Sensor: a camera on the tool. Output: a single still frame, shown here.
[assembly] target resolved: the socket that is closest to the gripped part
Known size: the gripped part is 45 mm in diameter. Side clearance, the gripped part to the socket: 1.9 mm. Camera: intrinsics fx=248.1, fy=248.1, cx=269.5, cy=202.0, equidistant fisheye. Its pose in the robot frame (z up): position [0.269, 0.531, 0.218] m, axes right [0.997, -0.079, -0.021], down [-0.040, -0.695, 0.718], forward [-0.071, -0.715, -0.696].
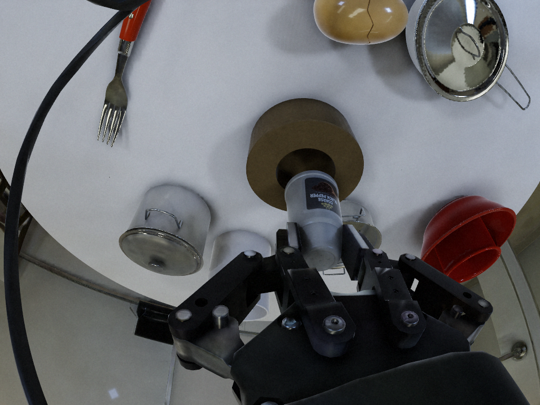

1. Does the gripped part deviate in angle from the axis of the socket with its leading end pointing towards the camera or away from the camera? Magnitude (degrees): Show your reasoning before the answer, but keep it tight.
Leading end at (311, 192)
50 mm back along its center line: (317, 235)
If it were straight, that would be at (317, 241)
The difference has a component of 5.1 px towards the camera
At about 0.83 px/mm, that's 5.1 / 0.83 = 6.1 mm
Its back end leans asin(6.1 / 50) = 7° that way, so its leading end points away from the camera
=> away, 7 deg
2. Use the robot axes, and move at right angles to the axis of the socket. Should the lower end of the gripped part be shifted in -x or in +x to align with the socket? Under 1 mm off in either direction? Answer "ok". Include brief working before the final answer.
Move right ≈ -2.2 mm, along [0.99, 0.13, 0.00]
Move away from the camera ≈ -16.9 mm, along [0.13, -0.99, 0.00]
x: -2.2 × 0.99 + -16.9 × 0.13 = -4.4 mm
=> -x
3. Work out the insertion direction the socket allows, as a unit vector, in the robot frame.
[0.00, 0.00, -1.00]
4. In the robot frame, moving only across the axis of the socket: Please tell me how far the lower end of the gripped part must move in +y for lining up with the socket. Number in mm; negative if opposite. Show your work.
Move right ≈ -2.2 mm, along [0.99, 0.13, 0.00]
Move away from the camera ≈ -16.9 mm, along [0.13, -0.99, 0.00]
y: -2.2 × 0.13 + -16.9 × -0.99 = 16.4 mm
=> 16.4
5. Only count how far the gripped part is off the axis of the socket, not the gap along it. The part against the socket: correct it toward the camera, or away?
toward the camera
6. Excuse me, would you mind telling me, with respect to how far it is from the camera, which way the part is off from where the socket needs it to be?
Too far from the camera
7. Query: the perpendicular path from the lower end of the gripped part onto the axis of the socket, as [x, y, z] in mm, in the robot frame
[-4.4, 16.4, 0.0]
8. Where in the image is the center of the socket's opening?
(305, 173)
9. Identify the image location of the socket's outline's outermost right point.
(335, 169)
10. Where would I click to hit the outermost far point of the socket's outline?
(309, 194)
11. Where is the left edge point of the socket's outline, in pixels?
(276, 177)
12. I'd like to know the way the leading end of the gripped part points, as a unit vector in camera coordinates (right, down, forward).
[0.05, -0.63, 0.78]
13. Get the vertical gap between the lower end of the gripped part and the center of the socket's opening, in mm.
5.2 mm
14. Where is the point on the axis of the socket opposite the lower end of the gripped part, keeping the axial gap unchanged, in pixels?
(306, 177)
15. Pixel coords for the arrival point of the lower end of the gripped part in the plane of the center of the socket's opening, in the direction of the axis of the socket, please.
(310, 188)
